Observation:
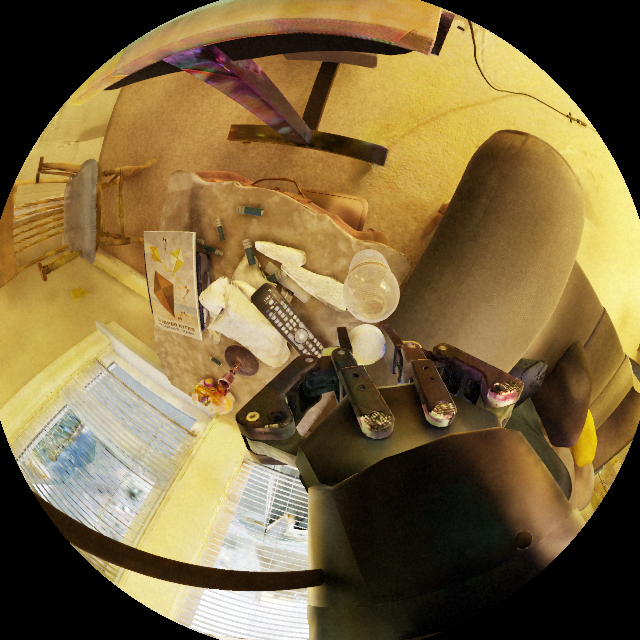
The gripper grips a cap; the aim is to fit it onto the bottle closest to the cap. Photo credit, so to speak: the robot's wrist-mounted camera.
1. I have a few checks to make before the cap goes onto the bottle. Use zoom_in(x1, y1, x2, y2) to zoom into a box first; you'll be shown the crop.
zoom_in(320, 290, 420, 390)
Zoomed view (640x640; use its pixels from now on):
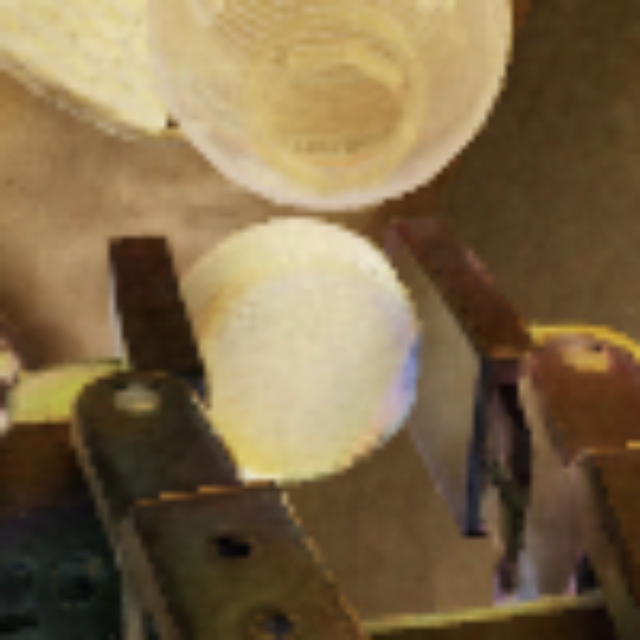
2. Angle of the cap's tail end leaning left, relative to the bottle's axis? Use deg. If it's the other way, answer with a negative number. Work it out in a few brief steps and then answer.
Leading end at (285, 334)
10 mm back along its center line: (302, 374)
If it were straight, that would be at (284, 381)
The difference has a component of 18.0 px right
At about 8.98 px/mm, that's 18.0 / 8.98 = 2.0 mm
Its tail end leans asin(2.0 / 10) = 12° that way, so its leading end points left
So: -12
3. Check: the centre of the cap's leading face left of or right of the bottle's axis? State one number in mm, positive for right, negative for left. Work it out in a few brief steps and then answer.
Leading end at (285, 334), bottle at (335, 128)
Gap along the axis ≈ 54.0 mm
Pushed straight on, it lands at (288, 144)
Its miss has a component of 48.2 px left
Scale that way ≈ 6.69 px/mm
Offset = 48.2 / 6.69 = 7.2 mm
So: -7.2
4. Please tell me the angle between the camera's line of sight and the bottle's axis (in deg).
24°
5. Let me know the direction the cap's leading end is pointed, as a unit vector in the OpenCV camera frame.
[-0.01, -0.35, 0.94]
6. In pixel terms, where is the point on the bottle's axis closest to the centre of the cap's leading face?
(347, 315)
